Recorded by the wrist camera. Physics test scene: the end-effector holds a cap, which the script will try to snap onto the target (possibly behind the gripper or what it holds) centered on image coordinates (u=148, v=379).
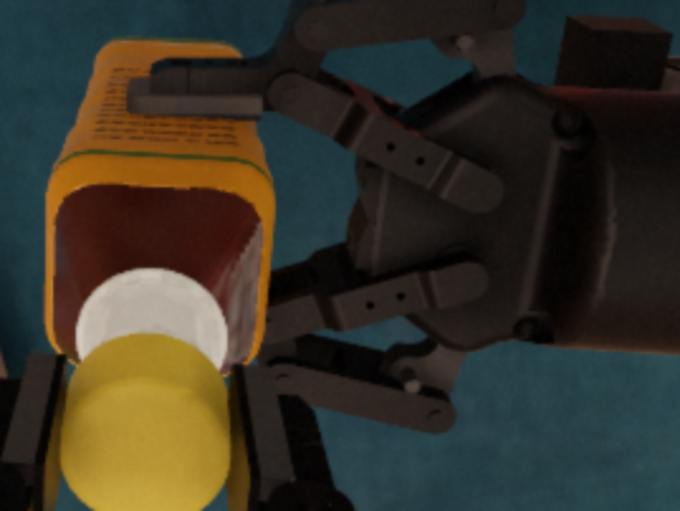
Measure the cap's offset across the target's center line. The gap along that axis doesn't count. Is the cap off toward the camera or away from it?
toward

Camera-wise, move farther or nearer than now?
Farther
